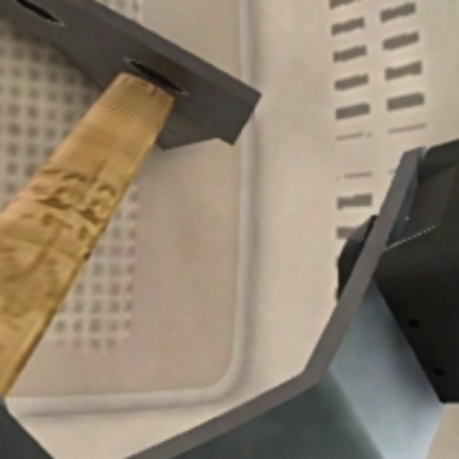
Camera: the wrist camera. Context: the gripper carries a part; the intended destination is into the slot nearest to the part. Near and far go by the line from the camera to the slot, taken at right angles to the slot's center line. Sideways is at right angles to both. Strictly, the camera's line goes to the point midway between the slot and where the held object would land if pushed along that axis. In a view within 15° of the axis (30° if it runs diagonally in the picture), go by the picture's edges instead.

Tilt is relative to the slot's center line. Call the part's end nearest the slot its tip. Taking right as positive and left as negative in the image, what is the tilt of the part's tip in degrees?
-3°

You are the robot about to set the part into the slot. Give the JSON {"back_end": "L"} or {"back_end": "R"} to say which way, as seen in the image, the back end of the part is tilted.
{"back_end": "R"}

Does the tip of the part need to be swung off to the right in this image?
Yes.

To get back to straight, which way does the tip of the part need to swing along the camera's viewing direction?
Toward the camera

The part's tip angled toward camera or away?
away

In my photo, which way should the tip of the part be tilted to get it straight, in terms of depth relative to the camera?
Toward the camera

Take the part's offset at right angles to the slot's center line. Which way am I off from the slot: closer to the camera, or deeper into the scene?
Deeper into the scene.
